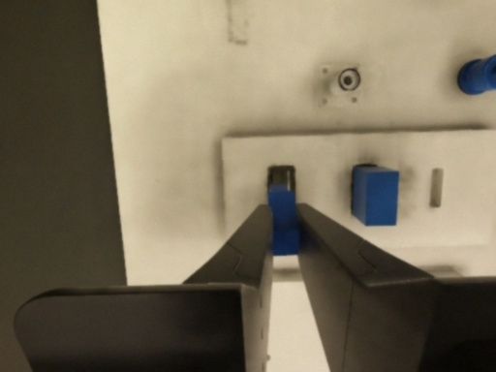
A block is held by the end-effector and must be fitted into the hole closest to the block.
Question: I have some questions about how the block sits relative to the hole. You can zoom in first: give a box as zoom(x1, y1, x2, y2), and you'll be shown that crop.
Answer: zoom(220, 140, 340, 260)
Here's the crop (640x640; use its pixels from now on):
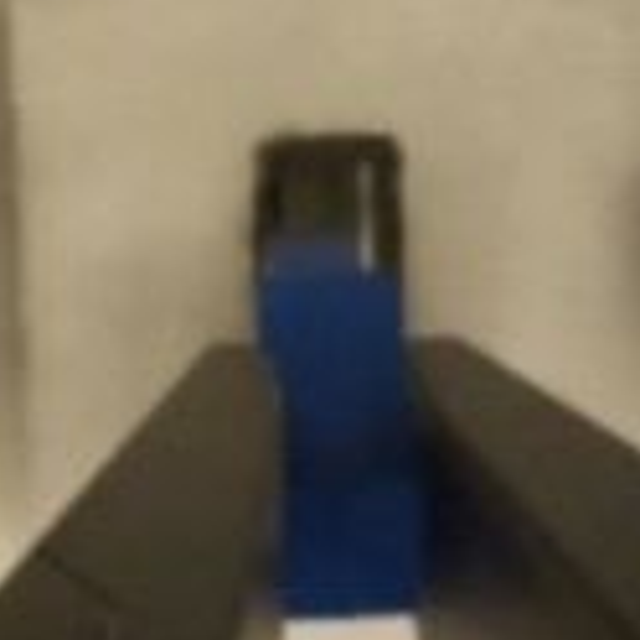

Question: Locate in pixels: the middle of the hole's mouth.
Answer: (328, 284)

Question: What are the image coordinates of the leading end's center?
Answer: (313, 345)

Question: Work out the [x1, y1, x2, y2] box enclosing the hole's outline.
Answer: [280, 162, 376, 402]

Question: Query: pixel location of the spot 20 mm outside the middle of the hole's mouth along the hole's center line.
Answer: (352, 342)

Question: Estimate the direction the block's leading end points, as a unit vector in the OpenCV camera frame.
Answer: [0.01, -0.41, 0.91]

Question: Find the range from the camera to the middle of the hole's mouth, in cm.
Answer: 13.6 cm

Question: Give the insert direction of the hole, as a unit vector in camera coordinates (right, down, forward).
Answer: [0.02, -0.18, 0.98]

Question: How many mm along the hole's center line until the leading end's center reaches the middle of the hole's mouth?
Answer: Hard to tell when looking along the axis: about 4 to 18 mm. A side view would help.

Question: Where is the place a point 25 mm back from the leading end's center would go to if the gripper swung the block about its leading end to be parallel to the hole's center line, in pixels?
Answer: (344, 444)

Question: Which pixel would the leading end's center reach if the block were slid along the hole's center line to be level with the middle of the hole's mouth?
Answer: (303, 312)

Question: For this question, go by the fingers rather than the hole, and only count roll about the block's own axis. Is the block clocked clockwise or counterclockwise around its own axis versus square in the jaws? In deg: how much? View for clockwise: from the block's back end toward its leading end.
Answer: Counterclockwise, 1°

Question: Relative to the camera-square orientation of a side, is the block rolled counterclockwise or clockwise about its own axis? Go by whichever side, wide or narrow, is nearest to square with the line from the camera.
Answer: Clockwise

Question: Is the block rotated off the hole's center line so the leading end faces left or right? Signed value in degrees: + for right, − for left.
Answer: -1

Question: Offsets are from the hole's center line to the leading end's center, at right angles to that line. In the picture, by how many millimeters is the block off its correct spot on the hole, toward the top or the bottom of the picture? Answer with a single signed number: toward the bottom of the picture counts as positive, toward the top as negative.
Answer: +2.3 mm

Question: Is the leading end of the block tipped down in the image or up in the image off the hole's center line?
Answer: Up

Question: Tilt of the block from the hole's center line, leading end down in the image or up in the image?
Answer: Up

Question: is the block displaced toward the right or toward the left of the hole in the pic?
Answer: toward the left

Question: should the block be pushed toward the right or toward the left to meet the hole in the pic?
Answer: toward the right

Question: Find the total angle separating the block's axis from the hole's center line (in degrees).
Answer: 14°
